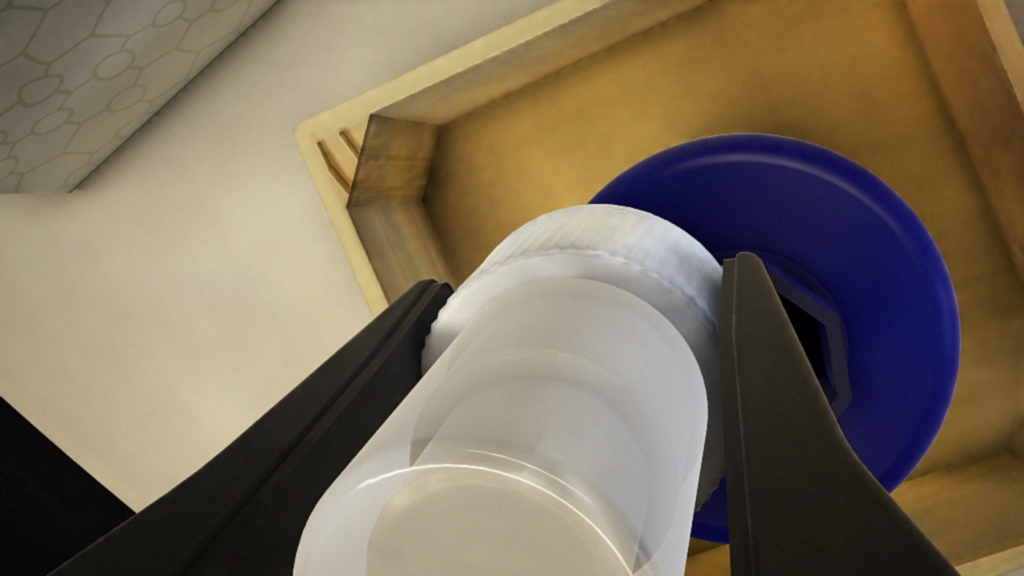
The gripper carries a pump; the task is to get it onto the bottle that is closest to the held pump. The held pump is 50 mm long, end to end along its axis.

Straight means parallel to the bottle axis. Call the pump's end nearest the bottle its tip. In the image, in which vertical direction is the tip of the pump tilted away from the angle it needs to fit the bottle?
Up
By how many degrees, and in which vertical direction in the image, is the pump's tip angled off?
9° up
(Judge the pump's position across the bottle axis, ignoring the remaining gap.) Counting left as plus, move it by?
-14 mm
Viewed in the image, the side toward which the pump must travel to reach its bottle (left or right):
Right
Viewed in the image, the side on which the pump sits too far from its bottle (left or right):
Left
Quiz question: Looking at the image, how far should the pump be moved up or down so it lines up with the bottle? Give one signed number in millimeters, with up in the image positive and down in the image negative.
-4 mm
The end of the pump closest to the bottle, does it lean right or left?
It leans right.
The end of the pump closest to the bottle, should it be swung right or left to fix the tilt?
It should be swung left.
